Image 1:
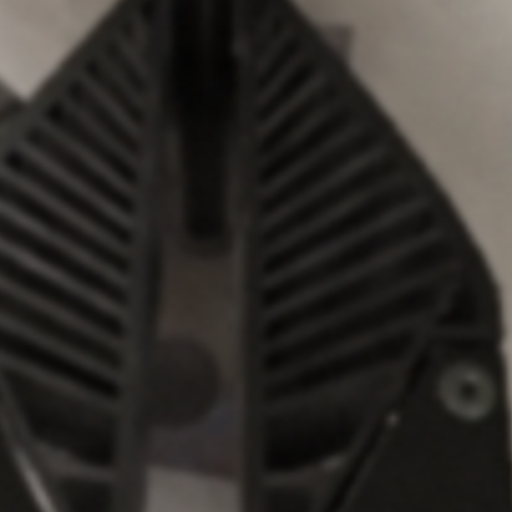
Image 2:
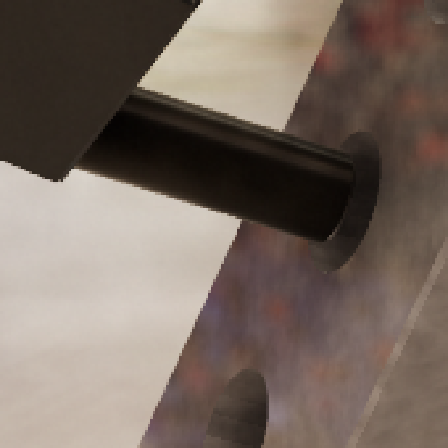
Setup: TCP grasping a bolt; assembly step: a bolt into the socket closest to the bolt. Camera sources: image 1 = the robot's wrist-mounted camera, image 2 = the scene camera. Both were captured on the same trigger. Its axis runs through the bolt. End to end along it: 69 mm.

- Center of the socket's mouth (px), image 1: (206,218)
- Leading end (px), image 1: (206,215)
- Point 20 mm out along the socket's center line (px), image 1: (194,145)
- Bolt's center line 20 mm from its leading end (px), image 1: (205,141)
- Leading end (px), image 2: (336,198)
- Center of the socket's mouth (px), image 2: (344,201)
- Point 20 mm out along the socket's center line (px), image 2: (144,141)
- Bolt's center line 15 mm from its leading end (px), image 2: (183,151)
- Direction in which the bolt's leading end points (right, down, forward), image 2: [0.88, 0.26, 0.41]
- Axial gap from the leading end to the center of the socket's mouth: 1 mm
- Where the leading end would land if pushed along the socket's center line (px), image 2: (344,201)
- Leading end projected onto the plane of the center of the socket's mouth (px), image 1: (206,218)
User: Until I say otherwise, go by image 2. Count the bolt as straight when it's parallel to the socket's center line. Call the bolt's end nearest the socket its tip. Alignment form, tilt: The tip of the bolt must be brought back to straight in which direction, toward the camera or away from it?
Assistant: The tip must be brought back 4° away from the camera.
